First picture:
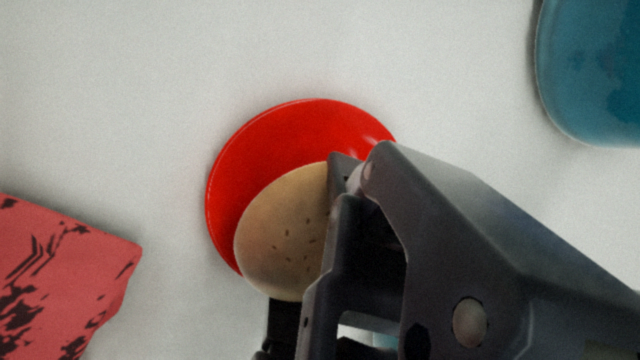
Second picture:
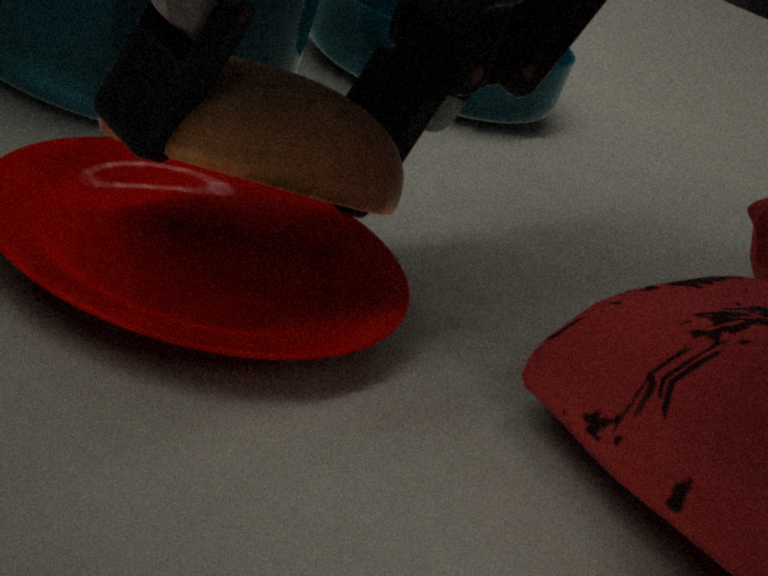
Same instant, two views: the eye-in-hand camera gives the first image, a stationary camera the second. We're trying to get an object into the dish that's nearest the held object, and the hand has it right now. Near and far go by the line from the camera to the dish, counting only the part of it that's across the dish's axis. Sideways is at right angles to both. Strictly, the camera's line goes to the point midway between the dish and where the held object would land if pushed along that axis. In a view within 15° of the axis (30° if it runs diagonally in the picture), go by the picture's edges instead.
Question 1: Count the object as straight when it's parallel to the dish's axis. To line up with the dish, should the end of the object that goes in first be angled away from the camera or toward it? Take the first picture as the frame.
away
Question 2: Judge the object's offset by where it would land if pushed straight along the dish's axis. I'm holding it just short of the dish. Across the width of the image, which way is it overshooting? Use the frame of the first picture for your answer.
To the left.
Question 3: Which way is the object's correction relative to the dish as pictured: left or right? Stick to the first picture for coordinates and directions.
Right
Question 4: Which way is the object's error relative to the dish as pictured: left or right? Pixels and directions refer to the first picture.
Left
